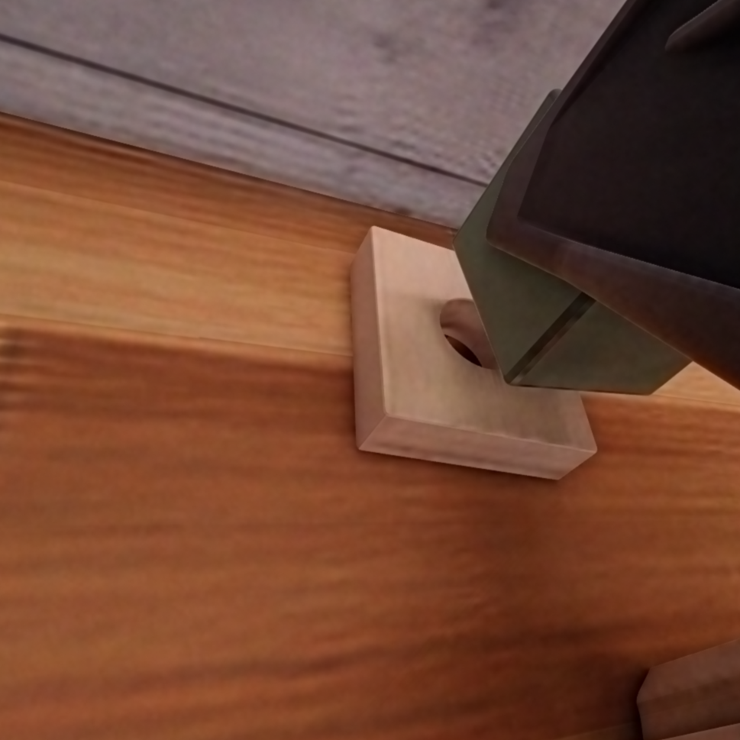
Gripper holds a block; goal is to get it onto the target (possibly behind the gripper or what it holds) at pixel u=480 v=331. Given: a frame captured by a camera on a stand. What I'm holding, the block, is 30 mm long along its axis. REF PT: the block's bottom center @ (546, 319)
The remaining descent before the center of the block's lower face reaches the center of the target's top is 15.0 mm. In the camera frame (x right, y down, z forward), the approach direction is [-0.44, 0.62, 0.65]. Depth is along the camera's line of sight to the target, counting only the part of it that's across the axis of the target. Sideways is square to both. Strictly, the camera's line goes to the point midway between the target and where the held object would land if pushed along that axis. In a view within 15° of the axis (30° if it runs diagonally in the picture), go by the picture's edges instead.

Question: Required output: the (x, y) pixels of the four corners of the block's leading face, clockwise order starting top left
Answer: (447, 241), (578, 268), (650, 400), (502, 389)
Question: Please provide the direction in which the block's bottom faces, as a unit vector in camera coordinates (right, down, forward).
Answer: [-0.43, 0.63, 0.65]
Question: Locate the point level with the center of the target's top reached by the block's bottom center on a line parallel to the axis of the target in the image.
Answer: (497, 370)
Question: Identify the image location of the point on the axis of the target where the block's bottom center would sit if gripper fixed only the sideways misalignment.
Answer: (525, 278)
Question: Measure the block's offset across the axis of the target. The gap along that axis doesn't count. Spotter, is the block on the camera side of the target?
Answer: Yes
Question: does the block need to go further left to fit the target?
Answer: yes
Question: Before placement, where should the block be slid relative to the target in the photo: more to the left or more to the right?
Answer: It should be slid more to the left.
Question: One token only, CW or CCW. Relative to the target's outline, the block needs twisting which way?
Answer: CW
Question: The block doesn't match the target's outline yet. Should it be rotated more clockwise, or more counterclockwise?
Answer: It should be rotated more clockwise.
